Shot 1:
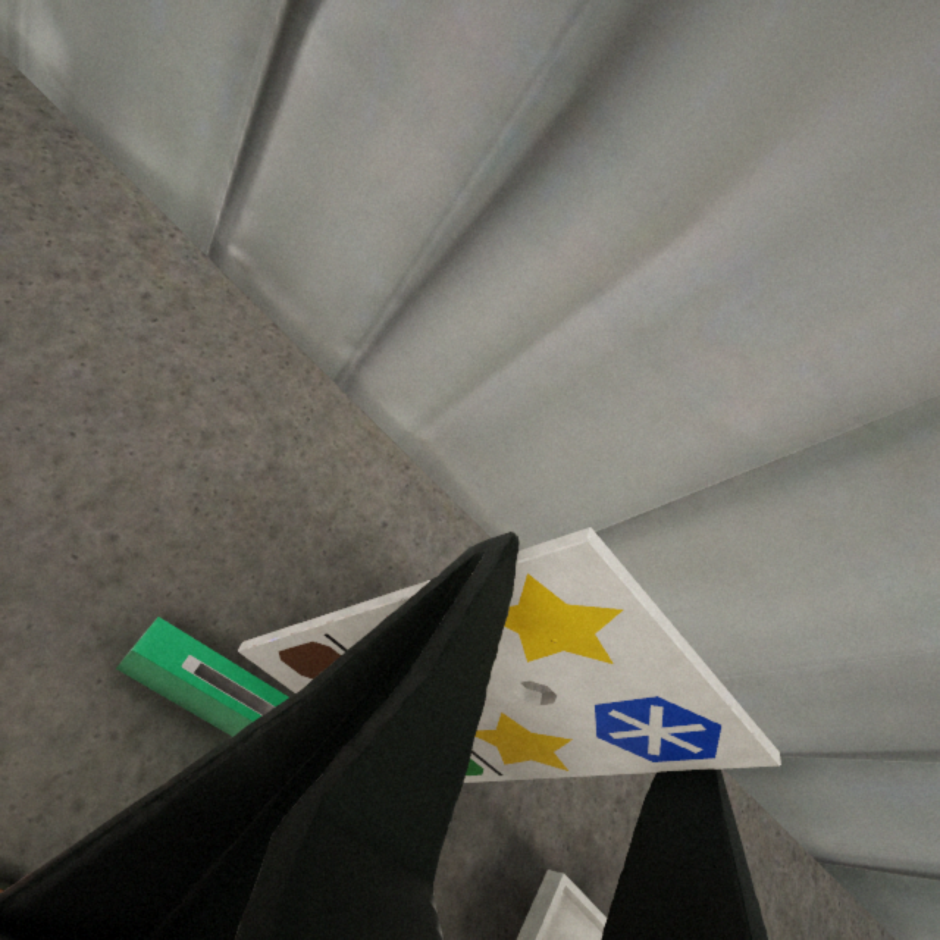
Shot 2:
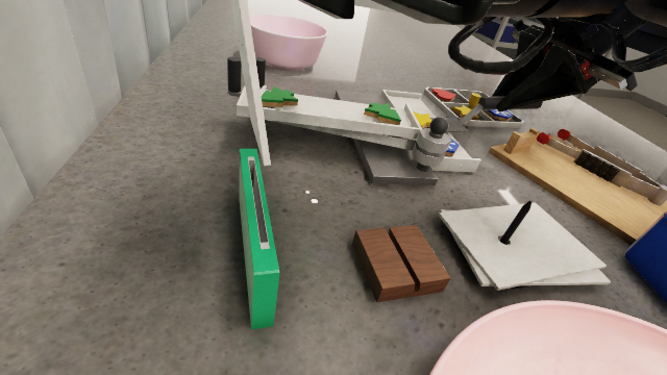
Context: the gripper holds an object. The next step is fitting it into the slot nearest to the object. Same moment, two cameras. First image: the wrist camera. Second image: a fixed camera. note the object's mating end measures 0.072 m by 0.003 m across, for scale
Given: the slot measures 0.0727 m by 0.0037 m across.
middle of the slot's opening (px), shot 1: (294, 726)
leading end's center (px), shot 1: (339, 719)
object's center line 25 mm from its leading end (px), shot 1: (399, 709)
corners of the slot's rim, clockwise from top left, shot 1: (201, 662), (385, 774), (380, 785), (193, 673)
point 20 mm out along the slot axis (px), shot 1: (316, 723)
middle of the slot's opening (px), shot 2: (257, 195)
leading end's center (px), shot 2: (259, 138)
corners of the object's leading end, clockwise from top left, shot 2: (250, 120), (255, 119), (270, 164), (263, 166)
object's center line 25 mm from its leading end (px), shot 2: (251, 88)
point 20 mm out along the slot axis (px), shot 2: (258, 167)
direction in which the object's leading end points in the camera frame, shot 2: [0.04, 0.88, 0.47]
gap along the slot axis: 38 mm
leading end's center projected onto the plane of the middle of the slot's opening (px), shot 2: (256, 195)
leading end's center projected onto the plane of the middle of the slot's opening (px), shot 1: (294, 725)

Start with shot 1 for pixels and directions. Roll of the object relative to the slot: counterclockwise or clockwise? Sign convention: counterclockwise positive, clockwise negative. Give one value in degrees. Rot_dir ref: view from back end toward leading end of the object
0

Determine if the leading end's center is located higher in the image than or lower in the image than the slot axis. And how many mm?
0 mm

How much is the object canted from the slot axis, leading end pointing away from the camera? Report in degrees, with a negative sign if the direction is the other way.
-15

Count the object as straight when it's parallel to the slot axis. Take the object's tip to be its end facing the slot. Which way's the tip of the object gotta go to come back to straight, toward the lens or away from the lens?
Away

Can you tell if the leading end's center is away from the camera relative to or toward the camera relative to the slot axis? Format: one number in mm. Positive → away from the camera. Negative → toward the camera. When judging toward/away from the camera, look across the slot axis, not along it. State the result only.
0

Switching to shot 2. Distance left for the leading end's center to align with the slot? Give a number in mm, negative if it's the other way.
0
